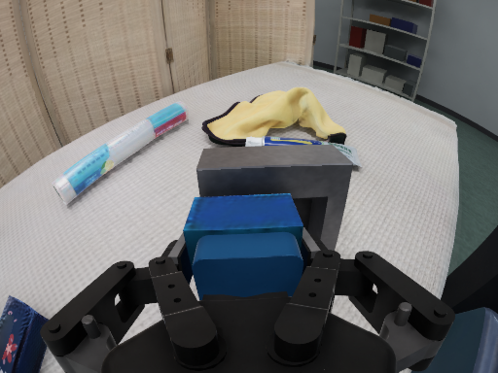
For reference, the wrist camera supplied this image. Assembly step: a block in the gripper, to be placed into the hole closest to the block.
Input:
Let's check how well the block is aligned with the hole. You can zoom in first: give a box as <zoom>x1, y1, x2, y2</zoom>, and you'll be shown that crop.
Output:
<zoom>70, 93, 350, 373</zoom>
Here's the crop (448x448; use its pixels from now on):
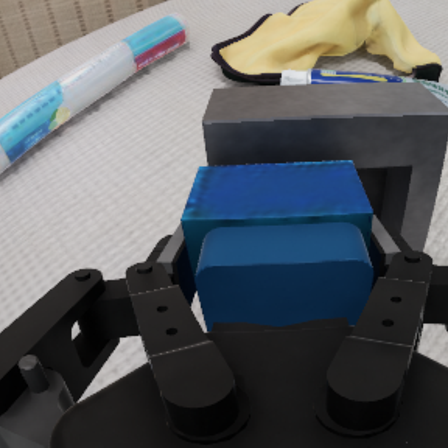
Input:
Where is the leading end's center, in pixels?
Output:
(278, 227)
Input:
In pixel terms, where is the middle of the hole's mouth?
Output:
(340, 227)
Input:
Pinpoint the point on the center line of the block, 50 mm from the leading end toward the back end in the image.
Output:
(281, 312)
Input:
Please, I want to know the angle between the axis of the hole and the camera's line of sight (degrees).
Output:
41.2°
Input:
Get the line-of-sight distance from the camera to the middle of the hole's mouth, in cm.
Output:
18.9 cm
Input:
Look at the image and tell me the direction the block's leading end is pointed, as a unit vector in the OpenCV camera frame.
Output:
[-0.04, -0.42, 0.91]
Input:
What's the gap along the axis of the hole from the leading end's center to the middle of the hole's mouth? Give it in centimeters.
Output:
1.12 cm
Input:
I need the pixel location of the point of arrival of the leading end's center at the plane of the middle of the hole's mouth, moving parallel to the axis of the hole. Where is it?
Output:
(277, 211)
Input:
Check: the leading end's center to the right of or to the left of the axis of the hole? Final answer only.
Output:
Left
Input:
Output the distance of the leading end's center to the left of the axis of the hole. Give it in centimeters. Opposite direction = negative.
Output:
2.86
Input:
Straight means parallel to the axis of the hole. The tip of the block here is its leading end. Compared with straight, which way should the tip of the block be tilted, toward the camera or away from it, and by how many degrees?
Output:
Toward the camera, 3.3°
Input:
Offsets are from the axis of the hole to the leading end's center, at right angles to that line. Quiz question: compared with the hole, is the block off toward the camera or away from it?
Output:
Toward it
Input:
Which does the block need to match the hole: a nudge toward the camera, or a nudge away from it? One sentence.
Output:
It needs a nudge away from the camera.
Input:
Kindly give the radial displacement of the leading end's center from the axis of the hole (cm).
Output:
3.28 cm
